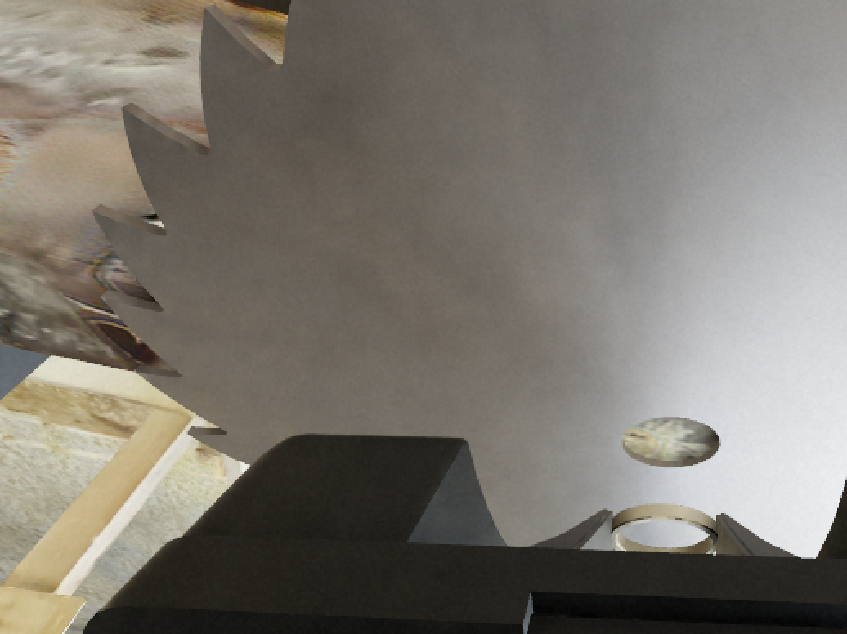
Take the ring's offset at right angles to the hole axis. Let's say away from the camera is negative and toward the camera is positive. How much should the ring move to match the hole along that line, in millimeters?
+4 mm

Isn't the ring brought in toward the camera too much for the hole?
No

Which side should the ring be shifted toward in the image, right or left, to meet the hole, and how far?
Right, 2 mm

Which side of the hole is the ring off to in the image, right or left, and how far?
Left, 2 mm
